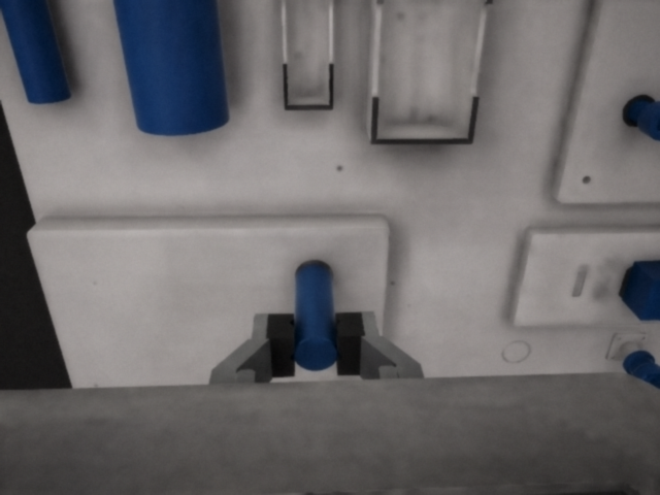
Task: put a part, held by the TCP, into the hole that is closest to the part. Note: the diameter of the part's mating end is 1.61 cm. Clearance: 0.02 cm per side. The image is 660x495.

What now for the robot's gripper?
It's lined up and straight, so push it straight in.
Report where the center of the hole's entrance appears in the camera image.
[314, 276]
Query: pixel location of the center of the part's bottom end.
[313, 278]
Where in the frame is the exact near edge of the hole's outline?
[313, 259]
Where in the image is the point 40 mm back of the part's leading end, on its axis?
[315, 338]
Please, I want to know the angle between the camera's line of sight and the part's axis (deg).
34 degrees
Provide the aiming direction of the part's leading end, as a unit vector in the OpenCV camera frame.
[-0.05, -0.50, 0.86]
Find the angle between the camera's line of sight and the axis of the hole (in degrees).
32 degrees
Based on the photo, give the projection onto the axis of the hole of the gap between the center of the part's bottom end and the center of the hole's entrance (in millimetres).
2.0 mm
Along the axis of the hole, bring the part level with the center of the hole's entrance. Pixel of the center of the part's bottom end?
[313, 276]
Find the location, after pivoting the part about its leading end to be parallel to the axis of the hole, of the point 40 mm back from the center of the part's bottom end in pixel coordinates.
[314, 336]
